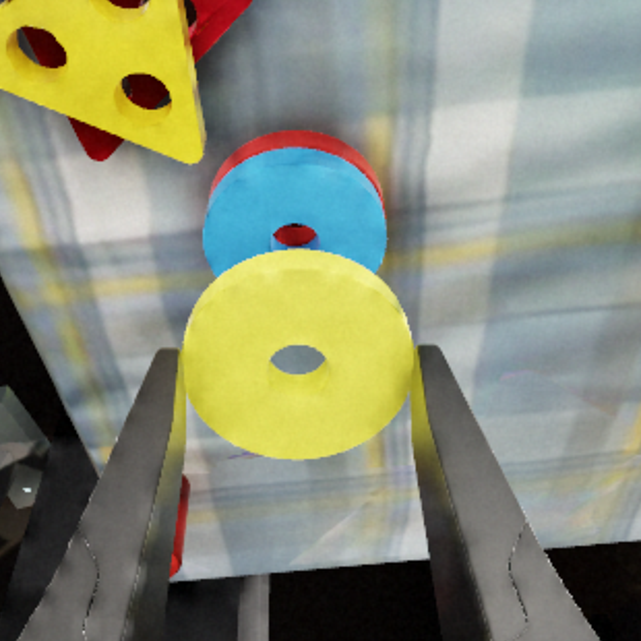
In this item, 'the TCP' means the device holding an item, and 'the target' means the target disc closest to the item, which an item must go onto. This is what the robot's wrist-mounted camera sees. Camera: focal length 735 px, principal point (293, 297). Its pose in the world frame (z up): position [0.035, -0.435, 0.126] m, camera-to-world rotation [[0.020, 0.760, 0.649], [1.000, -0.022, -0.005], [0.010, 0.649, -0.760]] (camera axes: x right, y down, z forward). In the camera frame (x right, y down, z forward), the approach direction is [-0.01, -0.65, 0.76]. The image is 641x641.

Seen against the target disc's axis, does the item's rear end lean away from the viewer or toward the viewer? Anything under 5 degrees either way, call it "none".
Toward

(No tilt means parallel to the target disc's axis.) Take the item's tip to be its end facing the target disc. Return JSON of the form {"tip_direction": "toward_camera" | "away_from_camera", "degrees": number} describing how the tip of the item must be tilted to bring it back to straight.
{"tip_direction": "toward_camera", "degrees": 11}

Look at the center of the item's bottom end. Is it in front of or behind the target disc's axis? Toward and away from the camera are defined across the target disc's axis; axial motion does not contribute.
In front

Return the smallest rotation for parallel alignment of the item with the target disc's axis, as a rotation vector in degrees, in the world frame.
[0, 11, 0]

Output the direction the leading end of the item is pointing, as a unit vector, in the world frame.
[0.19, -0.01, -0.98]

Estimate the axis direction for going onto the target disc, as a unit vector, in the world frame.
[0.00, 0.00, -1.00]

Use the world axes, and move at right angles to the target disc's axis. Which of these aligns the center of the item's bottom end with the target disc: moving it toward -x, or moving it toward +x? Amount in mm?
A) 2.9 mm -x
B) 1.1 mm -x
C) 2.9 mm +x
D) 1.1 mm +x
C

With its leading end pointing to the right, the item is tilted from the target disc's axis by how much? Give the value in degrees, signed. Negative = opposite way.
0

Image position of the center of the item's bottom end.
(297, 348)

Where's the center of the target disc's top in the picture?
(295, 244)

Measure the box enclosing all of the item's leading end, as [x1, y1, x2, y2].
[185, 247, 408, 435]

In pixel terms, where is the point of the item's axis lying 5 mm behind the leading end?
(297, 363)

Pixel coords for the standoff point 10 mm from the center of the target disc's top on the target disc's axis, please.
(295, 270)

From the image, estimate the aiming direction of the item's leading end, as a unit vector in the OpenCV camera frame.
[-0.01, -0.50, 0.87]

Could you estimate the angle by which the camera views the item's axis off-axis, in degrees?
34 degrees

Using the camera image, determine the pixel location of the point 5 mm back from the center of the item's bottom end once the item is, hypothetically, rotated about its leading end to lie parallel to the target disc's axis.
(297, 367)

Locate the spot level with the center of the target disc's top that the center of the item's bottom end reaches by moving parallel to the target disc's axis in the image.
(295, 234)

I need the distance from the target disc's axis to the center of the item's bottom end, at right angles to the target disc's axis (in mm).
2.9 mm
